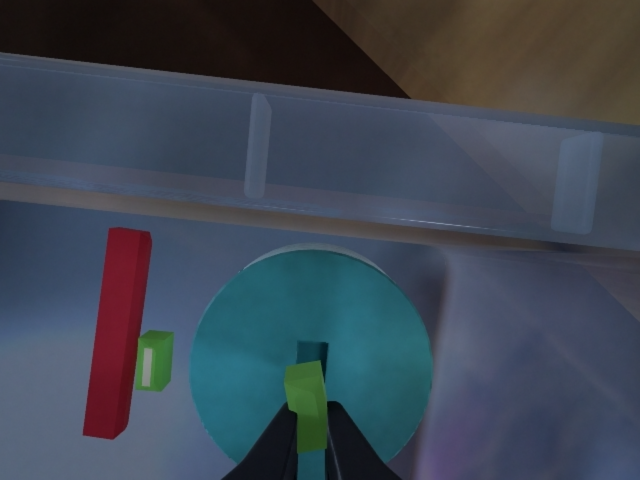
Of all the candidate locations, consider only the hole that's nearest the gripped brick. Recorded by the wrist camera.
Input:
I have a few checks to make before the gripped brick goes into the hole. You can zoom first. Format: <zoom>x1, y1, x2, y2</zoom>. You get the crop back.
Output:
<zoom>230, 300, 380, 450</zoom>
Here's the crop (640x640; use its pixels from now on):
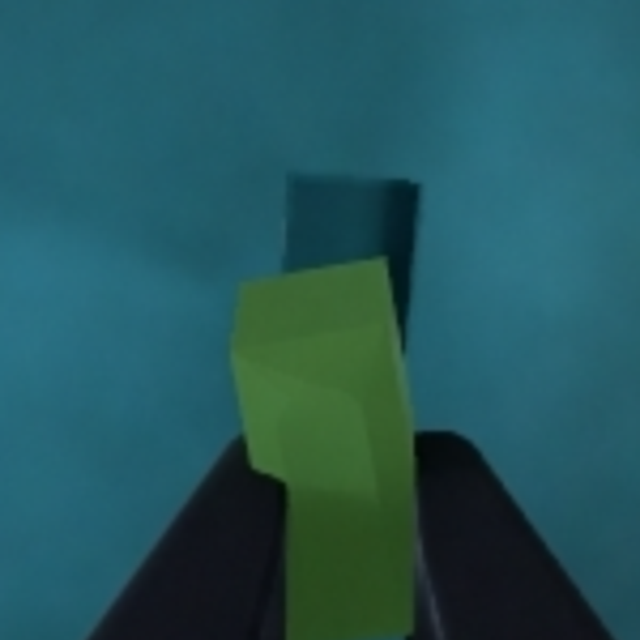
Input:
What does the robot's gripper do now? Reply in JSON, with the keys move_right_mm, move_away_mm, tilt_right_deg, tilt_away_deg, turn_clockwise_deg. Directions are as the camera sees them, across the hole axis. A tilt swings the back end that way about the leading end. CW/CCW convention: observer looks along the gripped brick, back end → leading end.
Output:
{"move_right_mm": 0.1, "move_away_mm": 0.3, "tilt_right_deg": -1, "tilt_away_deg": -2, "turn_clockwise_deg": 15}
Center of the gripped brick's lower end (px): [338, 410]
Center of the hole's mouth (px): [345, 307]
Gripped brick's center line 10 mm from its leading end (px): [336, 494]
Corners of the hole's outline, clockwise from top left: [287, 171], [423, 182], [402, 441], [267, 430]
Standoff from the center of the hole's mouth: 17.8 mm
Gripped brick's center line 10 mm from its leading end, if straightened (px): [334, 488]
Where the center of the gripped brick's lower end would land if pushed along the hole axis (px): [344, 301]
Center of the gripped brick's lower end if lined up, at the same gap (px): [340, 416]
